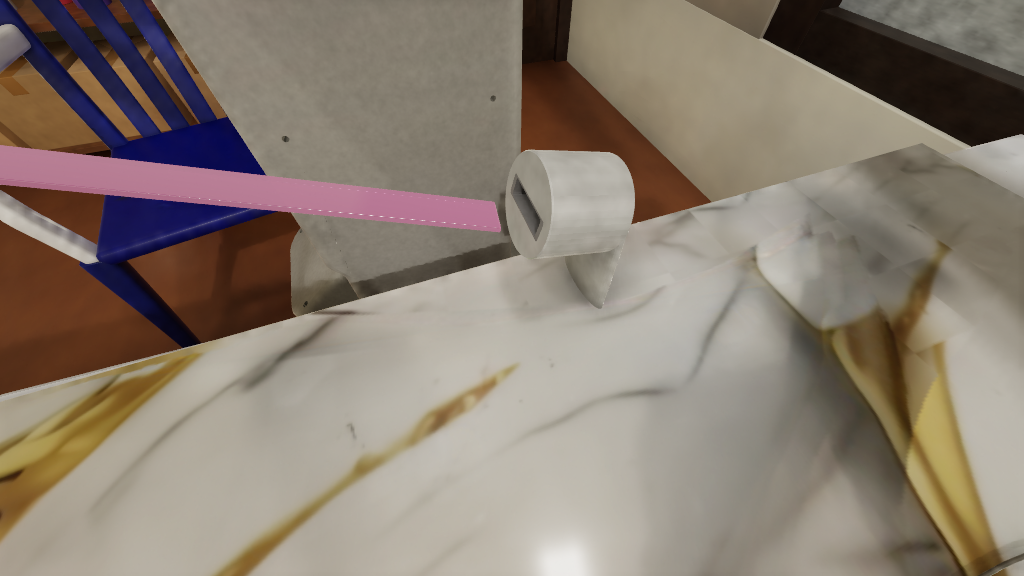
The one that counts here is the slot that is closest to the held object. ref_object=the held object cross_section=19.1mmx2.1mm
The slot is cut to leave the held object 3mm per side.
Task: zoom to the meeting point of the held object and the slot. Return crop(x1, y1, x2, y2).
crop(330, 60, 600, 330)
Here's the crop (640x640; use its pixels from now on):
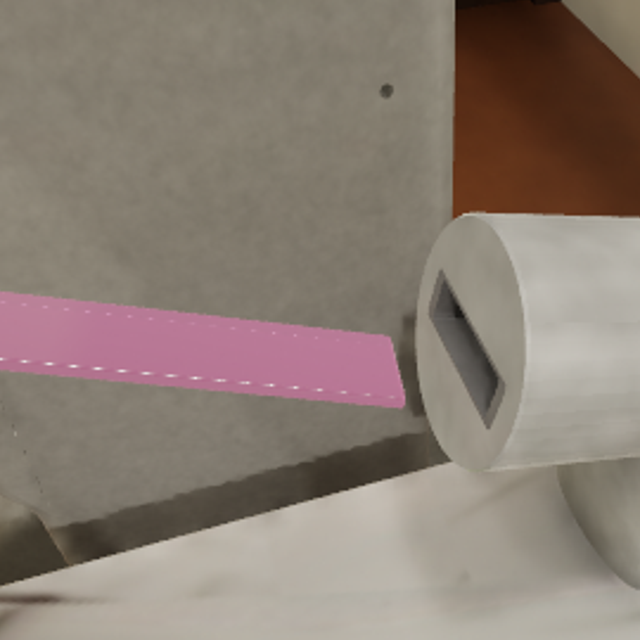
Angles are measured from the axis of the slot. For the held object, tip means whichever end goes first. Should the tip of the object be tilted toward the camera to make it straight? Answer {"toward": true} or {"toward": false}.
{"toward": false}
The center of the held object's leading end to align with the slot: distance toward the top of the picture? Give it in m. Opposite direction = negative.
0.003
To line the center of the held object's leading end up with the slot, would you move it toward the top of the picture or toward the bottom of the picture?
up
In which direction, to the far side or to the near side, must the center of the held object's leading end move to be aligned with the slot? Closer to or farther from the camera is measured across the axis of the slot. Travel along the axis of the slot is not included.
near side
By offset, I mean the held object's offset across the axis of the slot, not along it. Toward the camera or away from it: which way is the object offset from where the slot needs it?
Away
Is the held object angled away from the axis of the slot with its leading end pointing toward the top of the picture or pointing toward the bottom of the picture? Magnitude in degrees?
down, 8°
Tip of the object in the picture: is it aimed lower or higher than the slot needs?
lower
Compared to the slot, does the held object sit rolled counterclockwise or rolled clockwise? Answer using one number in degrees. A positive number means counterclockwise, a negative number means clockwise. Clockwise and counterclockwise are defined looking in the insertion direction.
8
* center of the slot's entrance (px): x=463, y=346
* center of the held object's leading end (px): x=398, y=371
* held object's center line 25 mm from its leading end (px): x=244, y=354
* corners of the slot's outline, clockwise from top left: x=443, y=278, x=499, y=380, x=484, y=419, x=432, y=317
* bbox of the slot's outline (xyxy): [432, 278, 499, 419]
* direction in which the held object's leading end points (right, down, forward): [0.97, 0.06, 0.24]
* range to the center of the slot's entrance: 14.4 cm
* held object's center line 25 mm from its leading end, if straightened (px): x=248, y=378
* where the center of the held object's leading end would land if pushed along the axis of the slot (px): x=446, y=368
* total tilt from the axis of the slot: 13°
